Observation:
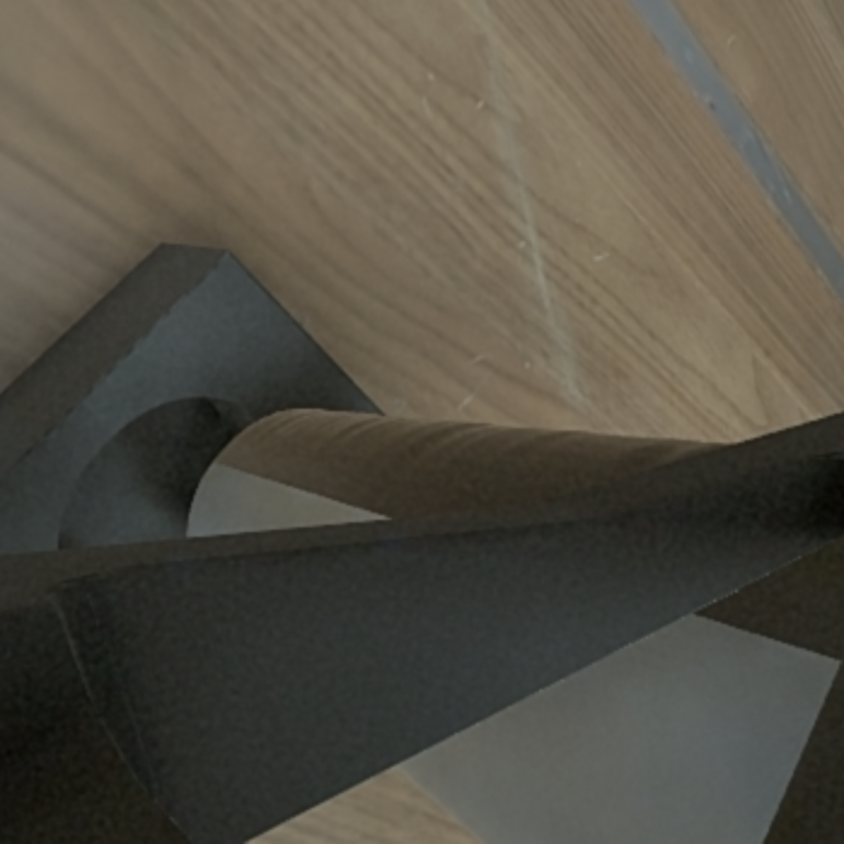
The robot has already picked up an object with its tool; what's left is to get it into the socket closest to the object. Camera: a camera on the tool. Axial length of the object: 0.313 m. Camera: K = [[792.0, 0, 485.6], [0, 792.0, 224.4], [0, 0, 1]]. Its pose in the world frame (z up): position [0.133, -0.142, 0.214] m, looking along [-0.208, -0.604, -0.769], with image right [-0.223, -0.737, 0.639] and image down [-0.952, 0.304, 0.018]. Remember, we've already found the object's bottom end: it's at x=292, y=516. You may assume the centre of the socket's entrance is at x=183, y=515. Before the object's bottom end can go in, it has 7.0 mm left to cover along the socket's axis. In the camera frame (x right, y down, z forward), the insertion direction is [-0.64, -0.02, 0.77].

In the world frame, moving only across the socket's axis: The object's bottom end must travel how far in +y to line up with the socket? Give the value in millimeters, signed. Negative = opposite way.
19.4

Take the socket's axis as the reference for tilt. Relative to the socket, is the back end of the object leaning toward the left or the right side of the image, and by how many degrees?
Toward the left side, 6 degrees

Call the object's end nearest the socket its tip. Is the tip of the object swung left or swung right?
It's swung right.

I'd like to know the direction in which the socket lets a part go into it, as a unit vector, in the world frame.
[0.00, 0.00, -1.00]

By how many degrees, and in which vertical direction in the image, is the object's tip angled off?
10° down

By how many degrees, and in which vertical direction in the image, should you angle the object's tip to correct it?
10° up

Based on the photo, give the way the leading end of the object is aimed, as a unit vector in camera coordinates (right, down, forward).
[-0.55, 0.16, 0.82]

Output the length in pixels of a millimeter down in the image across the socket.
4.7

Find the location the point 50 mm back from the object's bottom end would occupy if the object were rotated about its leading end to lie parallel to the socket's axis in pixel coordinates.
x=422, y=603

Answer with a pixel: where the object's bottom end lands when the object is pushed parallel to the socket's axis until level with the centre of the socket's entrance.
x=278, y=506

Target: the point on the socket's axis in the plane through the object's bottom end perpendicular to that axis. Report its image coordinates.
x=195, y=526
